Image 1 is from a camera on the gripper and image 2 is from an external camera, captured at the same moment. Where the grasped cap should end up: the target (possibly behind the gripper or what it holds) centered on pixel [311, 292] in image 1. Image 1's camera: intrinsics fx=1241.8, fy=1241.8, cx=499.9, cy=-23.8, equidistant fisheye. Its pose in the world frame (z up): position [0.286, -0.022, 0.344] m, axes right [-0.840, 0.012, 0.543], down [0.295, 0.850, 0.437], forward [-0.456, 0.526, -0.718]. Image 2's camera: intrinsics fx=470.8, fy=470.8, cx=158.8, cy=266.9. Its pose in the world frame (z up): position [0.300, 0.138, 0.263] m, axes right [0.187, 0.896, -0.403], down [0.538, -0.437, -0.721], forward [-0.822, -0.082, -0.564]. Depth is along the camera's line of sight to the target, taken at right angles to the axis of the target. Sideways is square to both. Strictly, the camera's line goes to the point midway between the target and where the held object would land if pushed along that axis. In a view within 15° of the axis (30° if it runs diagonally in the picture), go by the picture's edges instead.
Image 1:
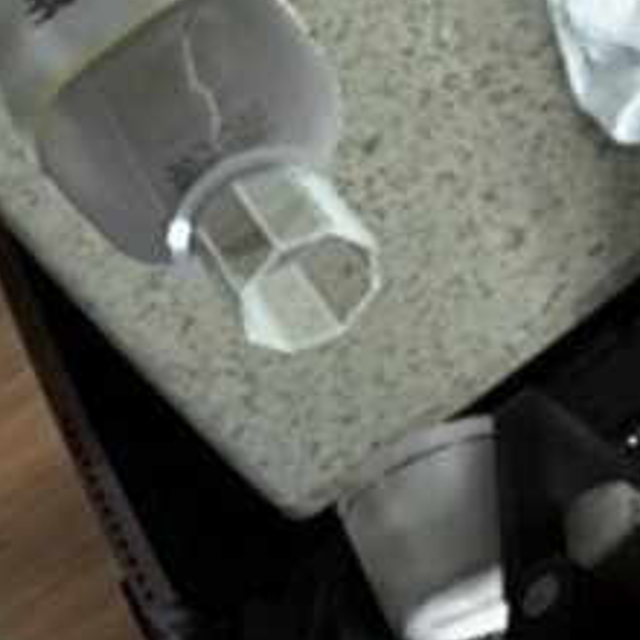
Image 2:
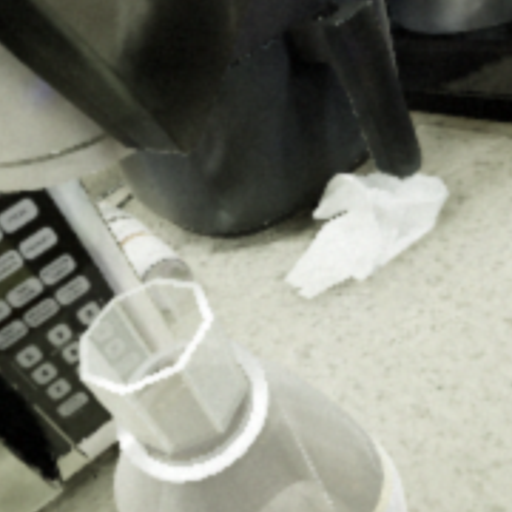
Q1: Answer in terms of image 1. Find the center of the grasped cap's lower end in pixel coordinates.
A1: (435, 470)
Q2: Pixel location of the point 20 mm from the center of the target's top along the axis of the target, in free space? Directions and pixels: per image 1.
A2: (370, 372)
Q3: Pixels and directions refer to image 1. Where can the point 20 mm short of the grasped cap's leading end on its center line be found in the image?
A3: (489, 585)
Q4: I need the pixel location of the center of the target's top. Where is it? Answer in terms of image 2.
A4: (142, 329)
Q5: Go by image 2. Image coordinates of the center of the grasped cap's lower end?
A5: (64, 121)
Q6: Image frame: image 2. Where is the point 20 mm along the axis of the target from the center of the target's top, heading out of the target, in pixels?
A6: (86, 244)
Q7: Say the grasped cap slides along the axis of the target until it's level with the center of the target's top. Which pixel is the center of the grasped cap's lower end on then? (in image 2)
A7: (174, 310)
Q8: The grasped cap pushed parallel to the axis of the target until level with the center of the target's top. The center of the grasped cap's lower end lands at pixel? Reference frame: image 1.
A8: (321, 316)
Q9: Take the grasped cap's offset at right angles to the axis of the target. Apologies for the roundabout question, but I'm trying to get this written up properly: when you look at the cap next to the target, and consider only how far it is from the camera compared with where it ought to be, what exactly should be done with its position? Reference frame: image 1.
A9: Move it closer to the camera
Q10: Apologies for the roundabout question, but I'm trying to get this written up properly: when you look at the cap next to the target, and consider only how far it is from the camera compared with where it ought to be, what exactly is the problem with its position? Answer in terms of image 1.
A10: It's too far from the camera
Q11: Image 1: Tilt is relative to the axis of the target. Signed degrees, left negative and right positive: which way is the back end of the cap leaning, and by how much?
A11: -11°
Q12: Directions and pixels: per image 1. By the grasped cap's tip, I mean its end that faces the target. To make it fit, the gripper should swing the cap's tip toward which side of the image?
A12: Left
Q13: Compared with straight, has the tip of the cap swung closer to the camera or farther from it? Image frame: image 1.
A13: closer
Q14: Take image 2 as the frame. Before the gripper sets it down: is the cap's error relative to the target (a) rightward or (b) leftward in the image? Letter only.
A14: a
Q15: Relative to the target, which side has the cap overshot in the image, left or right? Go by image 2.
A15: Right
